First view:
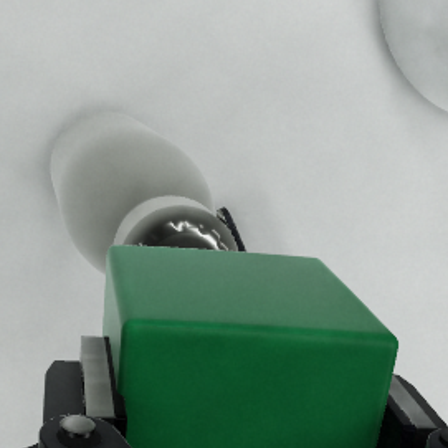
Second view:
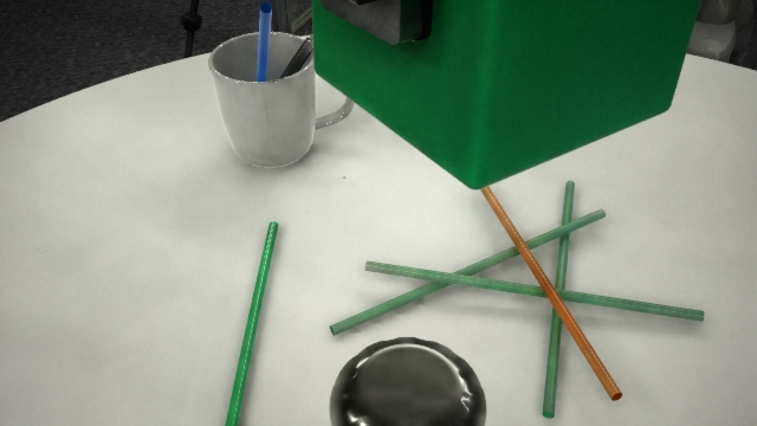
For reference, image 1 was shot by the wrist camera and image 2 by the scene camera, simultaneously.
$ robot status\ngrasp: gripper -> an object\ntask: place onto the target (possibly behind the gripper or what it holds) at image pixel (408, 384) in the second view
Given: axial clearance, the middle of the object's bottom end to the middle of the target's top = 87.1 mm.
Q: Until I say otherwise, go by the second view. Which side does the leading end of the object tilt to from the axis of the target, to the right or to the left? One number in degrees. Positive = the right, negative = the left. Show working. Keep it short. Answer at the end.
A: Leading end at (486, 93)
10 mm back along its center line: (491, 45)
If it were straight, that would be at (490, 47)
The difference has a component of 1.3 px to the right
At about 5.43 px/mm, that's 1.3 / 5.43 = 0.2 mm
Its tail end leans asin(0.2 / 10) = 1° that way, so its leading end points to the left
So: -1
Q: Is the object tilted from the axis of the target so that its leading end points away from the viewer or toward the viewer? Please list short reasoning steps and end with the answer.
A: If it were straight, the object would be seen about 59° from end-on
It's seen about 62° from end-on
Its tail end leans 62 - 59 = 3° away from the viewer, so its leading end points toward the viewer
So: toward
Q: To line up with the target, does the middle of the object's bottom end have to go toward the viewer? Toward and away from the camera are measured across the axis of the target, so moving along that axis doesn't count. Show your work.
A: The second view: leading end at (486, 93), target at (408, 384)
The first view: leading end at (205, 351), target at (185, 272)
Let g be the gap along the axis, d the offset away from the second view's camera, and s the offset to the right in the second view
s ≈ 13.3 mm
In the second view it looks 55.4 mm out along the axis: 0.6 g + 0.8 d - 0.04 s = 55.4
In the first view it looks -6.8 mm across the axis (right is positive): -0.99 d - 0.17 s = -6.8
Solving: g = 87.1 mm, d = 4.6 mm
So: yes
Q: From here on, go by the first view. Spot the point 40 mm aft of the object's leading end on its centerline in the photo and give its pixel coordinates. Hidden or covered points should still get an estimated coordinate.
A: (239, 433)
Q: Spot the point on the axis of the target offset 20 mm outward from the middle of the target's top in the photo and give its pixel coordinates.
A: (197, 289)
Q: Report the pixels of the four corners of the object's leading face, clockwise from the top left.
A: (107, 242), (321, 256), (289, 446), (95, 441)
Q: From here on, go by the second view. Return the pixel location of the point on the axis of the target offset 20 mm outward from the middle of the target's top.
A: (409, 334)
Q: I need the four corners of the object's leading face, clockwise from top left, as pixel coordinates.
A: (311, 75), (494, 22), (672, 113), (473, 197)
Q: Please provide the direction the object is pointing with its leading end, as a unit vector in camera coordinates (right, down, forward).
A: [-0.02, 0.80, 0.60]
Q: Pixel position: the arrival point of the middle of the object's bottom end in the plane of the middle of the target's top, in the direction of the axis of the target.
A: (458, 374)
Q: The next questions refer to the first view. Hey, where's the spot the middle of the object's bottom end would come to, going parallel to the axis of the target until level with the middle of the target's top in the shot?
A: (148, 256)
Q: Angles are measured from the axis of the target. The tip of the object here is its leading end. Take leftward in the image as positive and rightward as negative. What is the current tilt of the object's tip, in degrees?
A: -3°
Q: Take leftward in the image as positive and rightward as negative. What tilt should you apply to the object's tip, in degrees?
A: 3°
